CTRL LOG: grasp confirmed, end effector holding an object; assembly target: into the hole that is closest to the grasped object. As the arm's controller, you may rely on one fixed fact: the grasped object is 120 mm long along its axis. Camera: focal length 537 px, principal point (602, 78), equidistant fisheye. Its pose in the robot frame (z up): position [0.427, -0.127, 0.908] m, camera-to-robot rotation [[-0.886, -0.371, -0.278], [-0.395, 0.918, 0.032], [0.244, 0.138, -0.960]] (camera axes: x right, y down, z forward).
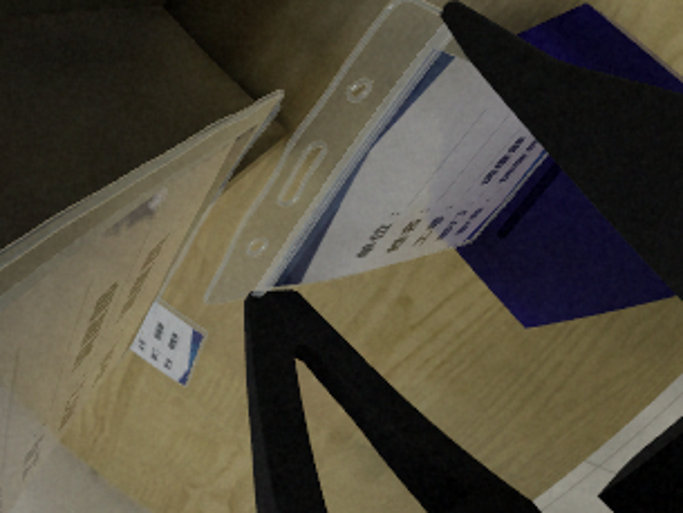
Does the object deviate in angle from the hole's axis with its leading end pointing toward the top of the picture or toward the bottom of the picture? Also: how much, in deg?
Down, 1 degree

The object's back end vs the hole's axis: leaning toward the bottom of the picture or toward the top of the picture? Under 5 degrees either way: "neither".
neither

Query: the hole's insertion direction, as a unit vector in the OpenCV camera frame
[0.35, 0.12, 0.93]

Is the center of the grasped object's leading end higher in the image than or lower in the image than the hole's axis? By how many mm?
Higher, 1 mm

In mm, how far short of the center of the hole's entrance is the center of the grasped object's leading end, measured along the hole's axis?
25 mm

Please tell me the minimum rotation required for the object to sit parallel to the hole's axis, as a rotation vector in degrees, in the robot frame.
[-3, 6, 3]

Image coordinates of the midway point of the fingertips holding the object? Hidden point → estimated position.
(348, 173)

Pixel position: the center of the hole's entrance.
(553, 172)

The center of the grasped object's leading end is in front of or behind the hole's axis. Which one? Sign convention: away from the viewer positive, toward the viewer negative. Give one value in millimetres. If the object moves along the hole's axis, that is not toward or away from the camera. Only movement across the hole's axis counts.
-5

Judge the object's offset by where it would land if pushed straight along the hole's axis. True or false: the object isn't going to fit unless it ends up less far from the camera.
False

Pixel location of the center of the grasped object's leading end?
(533, 171)

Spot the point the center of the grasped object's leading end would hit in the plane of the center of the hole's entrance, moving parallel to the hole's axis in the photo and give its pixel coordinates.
(563, 168)

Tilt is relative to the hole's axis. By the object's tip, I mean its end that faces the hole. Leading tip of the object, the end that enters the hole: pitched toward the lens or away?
Away

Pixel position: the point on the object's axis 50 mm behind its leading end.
(468, 172)

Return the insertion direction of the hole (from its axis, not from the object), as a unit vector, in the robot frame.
[-0.61, 0.00, -0.79]
